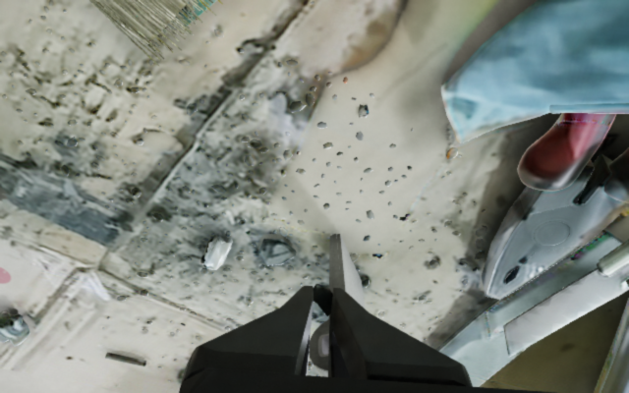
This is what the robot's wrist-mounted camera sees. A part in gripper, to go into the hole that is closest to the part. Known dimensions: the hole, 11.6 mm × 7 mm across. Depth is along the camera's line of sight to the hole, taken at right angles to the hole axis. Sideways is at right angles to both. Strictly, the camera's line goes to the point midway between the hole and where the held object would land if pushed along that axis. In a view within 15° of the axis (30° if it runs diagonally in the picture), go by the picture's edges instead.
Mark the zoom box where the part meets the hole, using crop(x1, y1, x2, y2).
crop(280, 260, 390, 370)
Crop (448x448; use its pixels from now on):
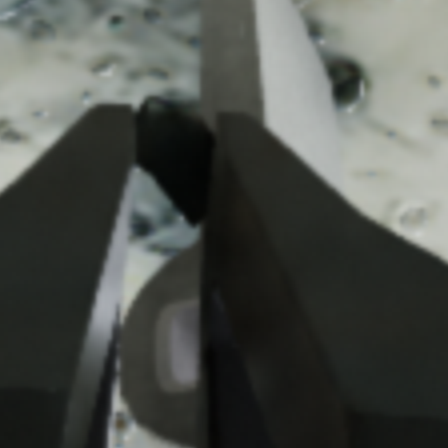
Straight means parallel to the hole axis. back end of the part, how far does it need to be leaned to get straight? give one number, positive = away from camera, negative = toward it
-9°
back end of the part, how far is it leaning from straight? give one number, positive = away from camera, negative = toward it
+9°
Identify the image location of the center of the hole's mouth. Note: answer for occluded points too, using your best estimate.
[239, 333]
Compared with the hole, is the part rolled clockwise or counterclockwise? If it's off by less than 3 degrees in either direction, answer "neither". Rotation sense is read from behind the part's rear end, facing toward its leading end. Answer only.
neither
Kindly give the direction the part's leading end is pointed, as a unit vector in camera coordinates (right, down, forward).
[0.36, 0.79, 0.49]
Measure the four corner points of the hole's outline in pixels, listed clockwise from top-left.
[169, 311], [307, 282], [312, 355], [171, 385]
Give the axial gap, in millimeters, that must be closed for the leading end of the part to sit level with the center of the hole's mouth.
13.8 mm
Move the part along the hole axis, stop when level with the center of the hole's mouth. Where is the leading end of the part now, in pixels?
[259, 322]
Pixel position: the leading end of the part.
[204, 219]
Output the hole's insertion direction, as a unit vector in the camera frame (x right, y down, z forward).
[0.33, 0.71, 0.62]
